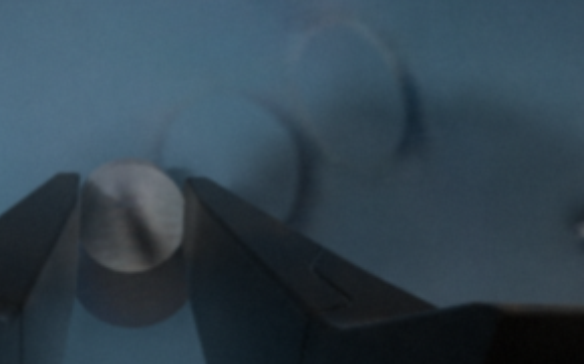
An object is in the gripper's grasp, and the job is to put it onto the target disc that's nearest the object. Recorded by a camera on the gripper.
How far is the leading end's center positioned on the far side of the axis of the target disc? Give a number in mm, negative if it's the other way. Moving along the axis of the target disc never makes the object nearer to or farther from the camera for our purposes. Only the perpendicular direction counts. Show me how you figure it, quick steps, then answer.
Leading end at (129, 209), target disc at (134, 263)
Gap along the axis ≈ 19.1 mm
Pushed straight on, it lands at (124, 187)
Its miss has a component of 76.4 px closer to the camera
Scale that way ≈ 4.42 px/mm
Offset = 76.4 / 4.42 = 17.3 mm
Answer: -17.3

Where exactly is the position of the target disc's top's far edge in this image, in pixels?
(147, 327)

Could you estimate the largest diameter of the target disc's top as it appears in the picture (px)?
135

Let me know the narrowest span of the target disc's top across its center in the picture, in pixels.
130

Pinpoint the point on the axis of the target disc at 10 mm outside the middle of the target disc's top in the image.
(137, 279)

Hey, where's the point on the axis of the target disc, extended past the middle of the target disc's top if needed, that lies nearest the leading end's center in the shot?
(140, 297)

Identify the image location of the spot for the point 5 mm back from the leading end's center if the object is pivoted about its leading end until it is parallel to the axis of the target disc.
(130, 216)
